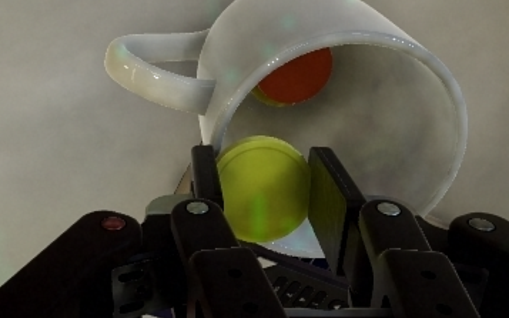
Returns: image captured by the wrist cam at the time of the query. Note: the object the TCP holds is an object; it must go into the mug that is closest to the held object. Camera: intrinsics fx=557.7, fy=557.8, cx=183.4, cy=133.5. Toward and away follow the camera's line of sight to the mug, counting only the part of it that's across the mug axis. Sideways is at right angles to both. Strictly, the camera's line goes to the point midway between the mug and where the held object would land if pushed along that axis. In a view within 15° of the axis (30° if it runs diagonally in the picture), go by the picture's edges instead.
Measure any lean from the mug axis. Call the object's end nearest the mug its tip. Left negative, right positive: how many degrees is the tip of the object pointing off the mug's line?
-5.2°
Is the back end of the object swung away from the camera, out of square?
No
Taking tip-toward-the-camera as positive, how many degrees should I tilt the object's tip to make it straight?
13.4 degrees
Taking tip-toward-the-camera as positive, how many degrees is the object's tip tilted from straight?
-13.4 degrees
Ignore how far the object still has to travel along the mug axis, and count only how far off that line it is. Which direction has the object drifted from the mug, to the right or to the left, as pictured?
It has drifted to the left.
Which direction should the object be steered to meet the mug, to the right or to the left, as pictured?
It should be steered to the right.
